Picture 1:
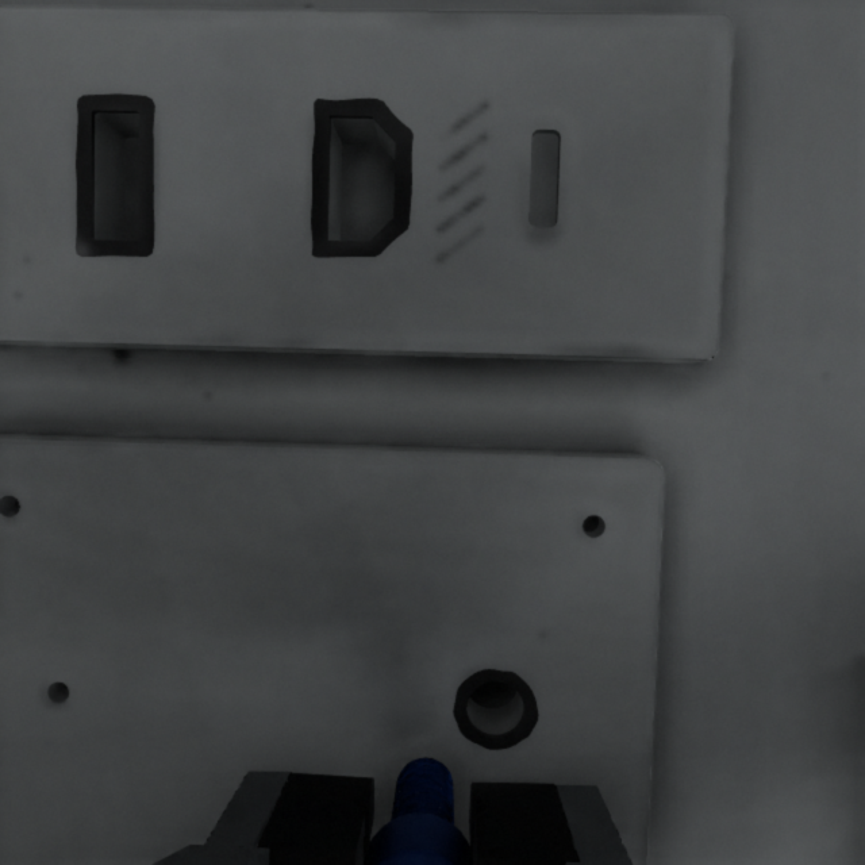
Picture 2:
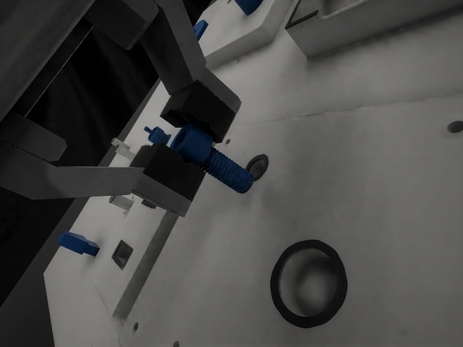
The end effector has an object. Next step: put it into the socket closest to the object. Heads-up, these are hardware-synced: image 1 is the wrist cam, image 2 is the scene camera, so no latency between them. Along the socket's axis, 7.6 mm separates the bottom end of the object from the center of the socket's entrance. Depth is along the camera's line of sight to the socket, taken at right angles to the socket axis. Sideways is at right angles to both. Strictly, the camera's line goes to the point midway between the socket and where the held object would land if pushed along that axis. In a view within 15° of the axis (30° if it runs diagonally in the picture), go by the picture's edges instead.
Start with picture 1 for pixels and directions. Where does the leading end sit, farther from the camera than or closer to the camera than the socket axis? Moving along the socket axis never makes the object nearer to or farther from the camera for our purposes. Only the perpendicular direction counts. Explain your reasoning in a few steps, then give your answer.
Picture 1: leading end at (425, 784), socket at (495, 709)
Picture 2: leading end at (245, 184), socket at (255, 168)
Let g be the gap along the axis, d the offset away from picture 1's camera, and s the offset to the right in picture 1
s ≈ -10.7 mm
In picture 1 it looks 8.8 mm out along the axis: 0.42 g + 0.9 d + 0.1 s = 8.8
In picture 2 it looks -0.6 mm out along the axis: 0.8 g - 0.54 d + 0.25 s = -0.6
Solving: g = 7.6 mm, d = 7.4 mm
So: Farther
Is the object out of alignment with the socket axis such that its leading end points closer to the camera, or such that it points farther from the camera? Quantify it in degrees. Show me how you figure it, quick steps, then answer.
Leading end at (425, 784)
10 mm back along its center line: (422, 820)
If it were straight, that would be at (421, 827)
The difference has a component of 6.5 px closer to the camera
At about 7.52 px/mm, that's 6.5 / 7.52 = 0.9 mm
Its tail end leans asin(0.9 / 10) = 5° that way, so its leading end points farther from the camera
So: Farther, 5°
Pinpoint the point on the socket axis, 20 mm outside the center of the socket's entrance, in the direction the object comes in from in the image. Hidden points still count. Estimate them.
(505, 781)
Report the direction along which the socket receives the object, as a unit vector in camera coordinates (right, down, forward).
[0.03, -0.05, 1.00]
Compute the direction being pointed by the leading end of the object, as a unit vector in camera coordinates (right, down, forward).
[0.02, 0.04, 1.00]
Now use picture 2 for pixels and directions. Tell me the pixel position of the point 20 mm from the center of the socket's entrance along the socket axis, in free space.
(220, 140)
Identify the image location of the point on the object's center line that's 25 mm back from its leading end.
(188, 145)
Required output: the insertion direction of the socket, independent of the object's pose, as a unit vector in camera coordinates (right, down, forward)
[0.69, 0.48, 0.54]
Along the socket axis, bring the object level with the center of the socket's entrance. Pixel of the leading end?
(259, 193)
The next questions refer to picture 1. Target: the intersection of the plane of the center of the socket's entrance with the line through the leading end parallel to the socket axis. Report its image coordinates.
(427, 757)
